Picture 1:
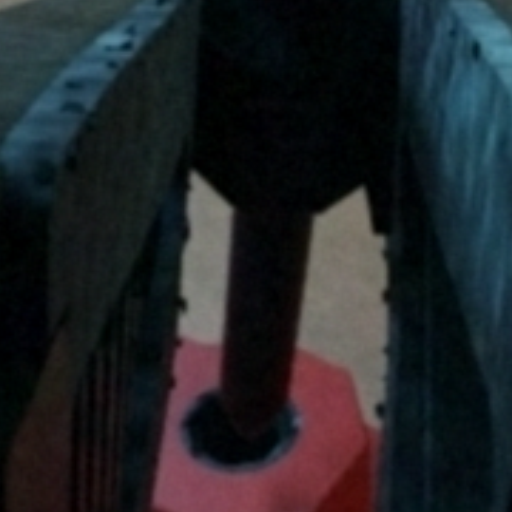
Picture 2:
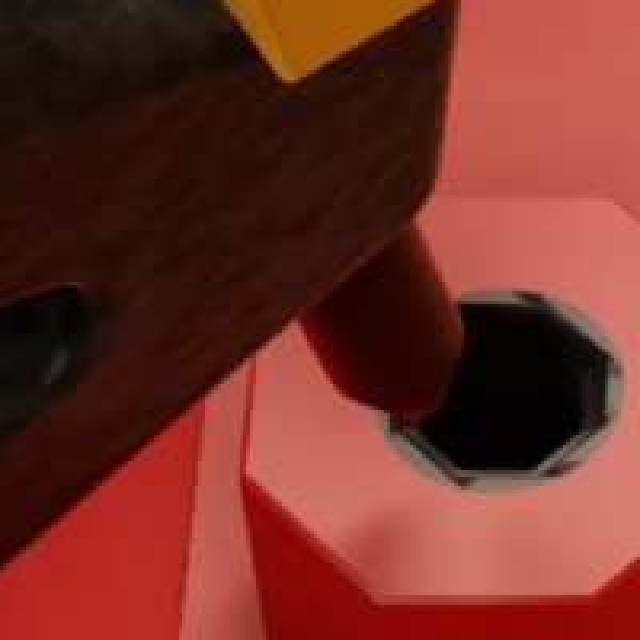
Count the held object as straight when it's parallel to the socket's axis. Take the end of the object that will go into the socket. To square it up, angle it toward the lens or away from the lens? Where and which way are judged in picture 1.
Toward the lens
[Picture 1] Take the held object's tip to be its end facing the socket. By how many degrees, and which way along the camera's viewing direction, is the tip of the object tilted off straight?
13° away from the camera
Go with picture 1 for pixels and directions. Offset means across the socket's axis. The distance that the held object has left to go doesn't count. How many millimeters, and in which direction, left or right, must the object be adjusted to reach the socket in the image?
1 mm, left
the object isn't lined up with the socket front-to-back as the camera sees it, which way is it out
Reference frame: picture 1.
forward, toward the camera
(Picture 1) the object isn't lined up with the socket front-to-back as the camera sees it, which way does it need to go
back, away from the camera
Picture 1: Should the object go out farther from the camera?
Yes
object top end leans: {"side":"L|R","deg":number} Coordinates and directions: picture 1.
{"side":"R","deg":5}
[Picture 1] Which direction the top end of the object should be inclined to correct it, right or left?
It should be inclined to the left.
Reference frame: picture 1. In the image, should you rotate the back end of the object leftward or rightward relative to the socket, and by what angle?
Leftward, 5°
